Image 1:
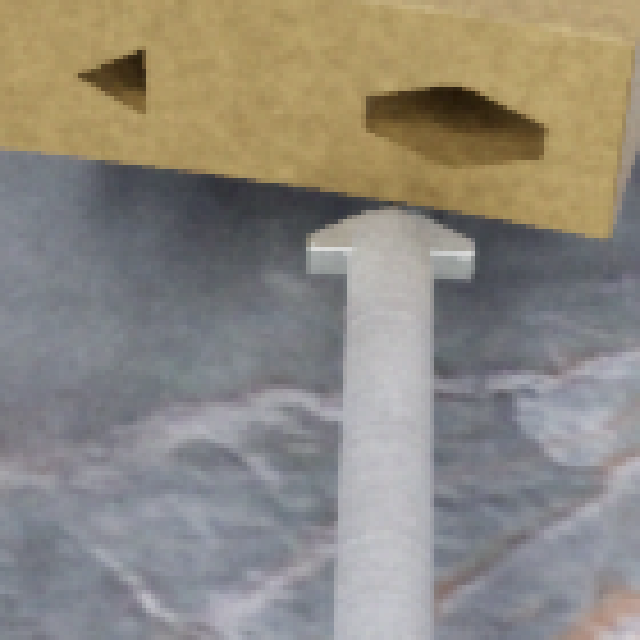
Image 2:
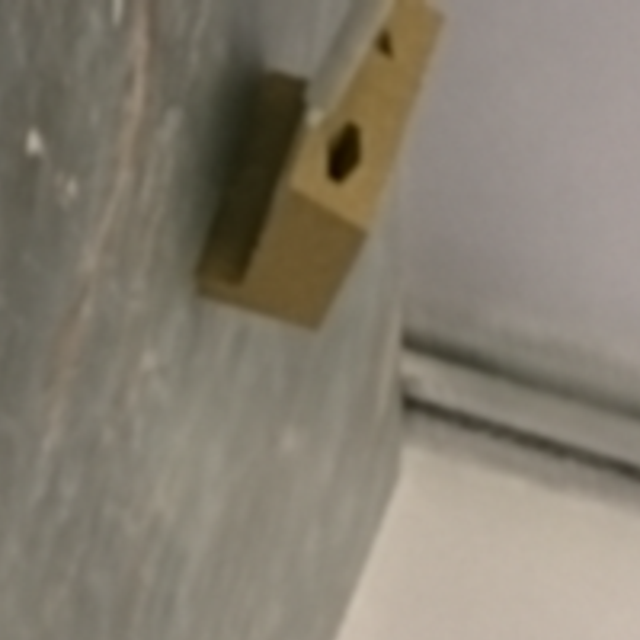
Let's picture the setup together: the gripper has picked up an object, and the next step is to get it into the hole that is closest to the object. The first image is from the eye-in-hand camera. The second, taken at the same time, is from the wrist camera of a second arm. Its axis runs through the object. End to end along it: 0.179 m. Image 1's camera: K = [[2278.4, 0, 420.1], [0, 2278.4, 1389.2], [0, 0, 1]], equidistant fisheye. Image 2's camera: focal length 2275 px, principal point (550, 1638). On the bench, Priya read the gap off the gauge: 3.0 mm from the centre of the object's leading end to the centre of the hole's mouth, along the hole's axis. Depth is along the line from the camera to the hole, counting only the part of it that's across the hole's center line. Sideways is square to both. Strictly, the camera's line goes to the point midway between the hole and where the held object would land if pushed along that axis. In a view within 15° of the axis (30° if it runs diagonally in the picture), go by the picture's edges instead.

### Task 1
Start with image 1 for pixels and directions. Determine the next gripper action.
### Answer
Tilt the object's tail end 12° left and 4° away from the camera, pivoting on its leading end. Move the object 1.7 mm right and 10.0 mm towards the camera. Then push it straight in.
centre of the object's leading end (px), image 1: (391, 222)
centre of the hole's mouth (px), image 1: (454, 127)
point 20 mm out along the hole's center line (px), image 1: (399, 256)
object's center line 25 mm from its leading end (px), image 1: (387, 398)
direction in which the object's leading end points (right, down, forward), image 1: [0.00, -0.90, 0.44]
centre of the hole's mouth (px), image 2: (343, 152)
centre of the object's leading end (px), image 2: (316, 105)
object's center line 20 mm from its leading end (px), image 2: (337, 67)
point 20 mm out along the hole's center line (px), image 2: (370, 97)
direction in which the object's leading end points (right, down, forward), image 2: [-0.32, -0.20, 0.93]
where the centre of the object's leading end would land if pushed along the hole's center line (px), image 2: (312, 113)
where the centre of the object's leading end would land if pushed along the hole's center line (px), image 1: (399, 204)

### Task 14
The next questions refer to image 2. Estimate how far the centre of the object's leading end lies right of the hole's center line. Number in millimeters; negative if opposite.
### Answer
-9.5

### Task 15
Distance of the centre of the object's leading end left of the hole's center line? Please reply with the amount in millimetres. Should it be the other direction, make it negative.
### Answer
+9.5
